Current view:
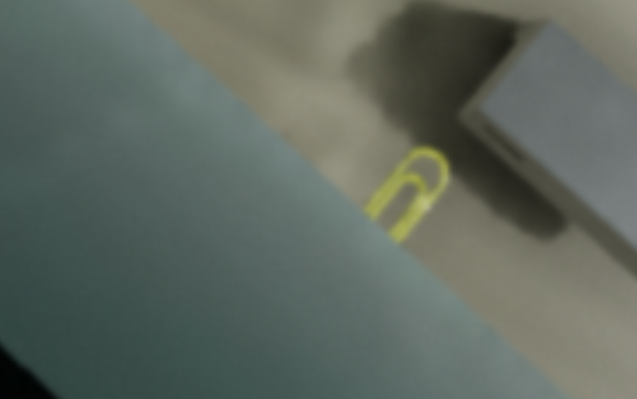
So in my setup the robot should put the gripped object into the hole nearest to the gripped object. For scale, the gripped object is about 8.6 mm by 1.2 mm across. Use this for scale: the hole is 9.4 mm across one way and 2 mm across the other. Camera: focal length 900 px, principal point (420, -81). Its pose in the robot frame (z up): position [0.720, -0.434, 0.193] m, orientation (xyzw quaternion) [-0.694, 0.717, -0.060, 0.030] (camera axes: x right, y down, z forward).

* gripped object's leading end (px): (440, 153)
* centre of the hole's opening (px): (503, 143)
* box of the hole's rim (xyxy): [483, 126, 523, 161]
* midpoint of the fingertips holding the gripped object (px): (328, 282)
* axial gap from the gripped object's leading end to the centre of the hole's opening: 8.4 mm
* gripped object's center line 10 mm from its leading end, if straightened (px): (403, 198)
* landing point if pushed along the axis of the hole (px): (469, 117)

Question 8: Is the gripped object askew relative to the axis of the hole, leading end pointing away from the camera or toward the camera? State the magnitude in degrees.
6° toward

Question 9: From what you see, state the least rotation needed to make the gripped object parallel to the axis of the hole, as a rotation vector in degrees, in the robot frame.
[4, 4, 0]

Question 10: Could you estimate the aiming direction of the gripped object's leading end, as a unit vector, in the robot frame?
[0.72, -0.68, -0.11]

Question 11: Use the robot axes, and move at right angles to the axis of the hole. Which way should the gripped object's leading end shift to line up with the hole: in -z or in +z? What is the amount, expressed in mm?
Hard to tell from this view: probably between 1.0 mm +z and 11.0 mm +z. I'd look again from closer, or from another side.

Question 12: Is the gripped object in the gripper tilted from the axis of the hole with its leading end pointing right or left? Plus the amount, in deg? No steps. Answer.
1° right

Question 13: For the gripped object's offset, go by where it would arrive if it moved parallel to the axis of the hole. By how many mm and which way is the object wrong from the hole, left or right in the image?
7.7 mm left

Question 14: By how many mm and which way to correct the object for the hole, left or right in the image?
7.7 mm right

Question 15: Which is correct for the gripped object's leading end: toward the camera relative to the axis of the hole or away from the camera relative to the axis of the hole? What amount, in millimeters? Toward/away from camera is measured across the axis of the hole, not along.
Unclear from this view: somewhere between 6.0 mm toward and 6.0 mm away. I'd look again from closer, or from another side.

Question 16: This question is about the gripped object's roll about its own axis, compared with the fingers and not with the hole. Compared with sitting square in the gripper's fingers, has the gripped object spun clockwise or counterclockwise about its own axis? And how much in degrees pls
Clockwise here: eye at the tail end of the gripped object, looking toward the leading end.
Hard to tell from this view: somewhere between 0° and 34° counterclockwise. I'd look again from closer, or from another side.

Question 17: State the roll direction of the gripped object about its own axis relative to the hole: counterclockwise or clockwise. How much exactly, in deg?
Can't tell exactly from this view: somewhere between 24° clockwise and 9° counterclockwise. A closer look or another angle would help.
